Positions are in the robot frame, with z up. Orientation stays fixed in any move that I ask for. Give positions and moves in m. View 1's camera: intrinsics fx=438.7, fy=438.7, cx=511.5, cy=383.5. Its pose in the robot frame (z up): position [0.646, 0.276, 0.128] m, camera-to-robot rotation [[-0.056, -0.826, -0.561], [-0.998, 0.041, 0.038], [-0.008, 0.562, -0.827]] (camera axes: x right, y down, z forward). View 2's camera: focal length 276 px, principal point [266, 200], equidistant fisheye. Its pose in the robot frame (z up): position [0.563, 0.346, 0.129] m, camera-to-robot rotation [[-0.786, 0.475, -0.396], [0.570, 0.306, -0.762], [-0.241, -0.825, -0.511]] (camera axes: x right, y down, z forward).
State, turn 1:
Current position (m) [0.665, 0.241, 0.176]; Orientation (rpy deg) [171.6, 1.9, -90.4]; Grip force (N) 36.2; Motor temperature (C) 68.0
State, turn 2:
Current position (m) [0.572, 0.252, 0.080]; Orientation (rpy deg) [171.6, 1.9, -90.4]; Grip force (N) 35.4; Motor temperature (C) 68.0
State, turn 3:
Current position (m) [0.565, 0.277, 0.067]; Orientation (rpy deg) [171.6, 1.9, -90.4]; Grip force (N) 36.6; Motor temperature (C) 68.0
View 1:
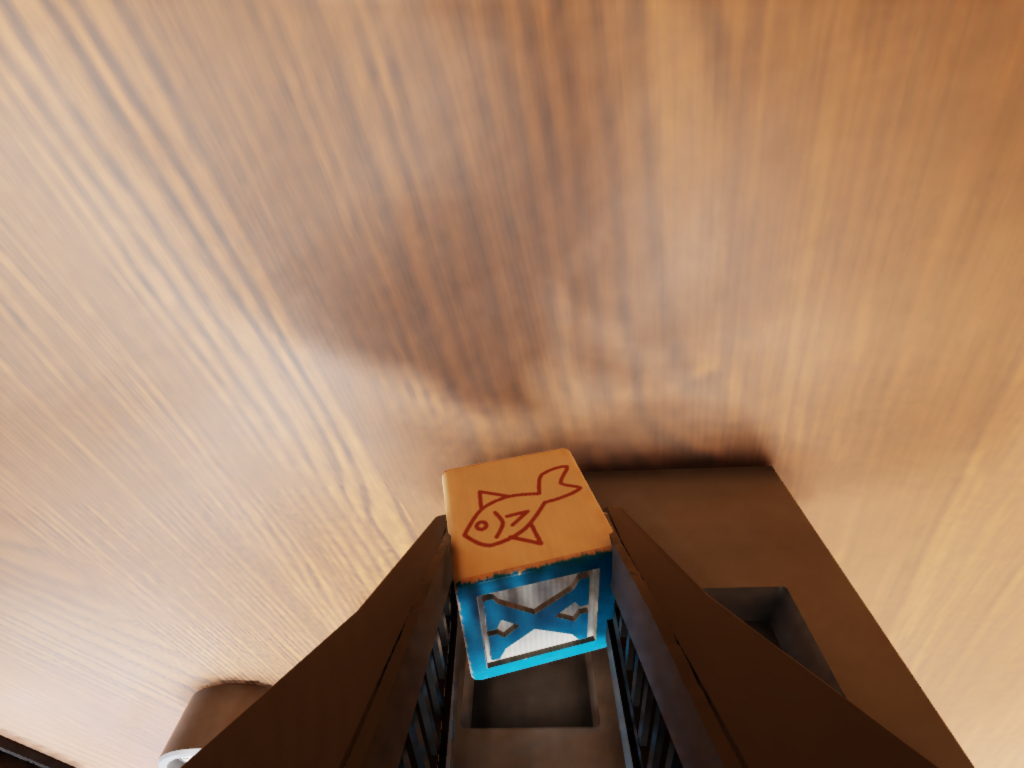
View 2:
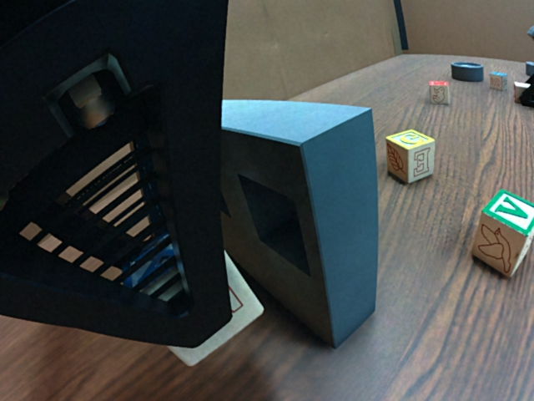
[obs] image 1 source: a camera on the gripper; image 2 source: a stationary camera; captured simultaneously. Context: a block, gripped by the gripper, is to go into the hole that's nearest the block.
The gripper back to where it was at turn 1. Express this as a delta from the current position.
[0.100, -0.036, 0.109]
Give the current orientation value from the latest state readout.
[171.6, 1.9, -90.4]
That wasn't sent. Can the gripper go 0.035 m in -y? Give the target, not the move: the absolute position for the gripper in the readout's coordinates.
[0.565, 0.242, 0.067]
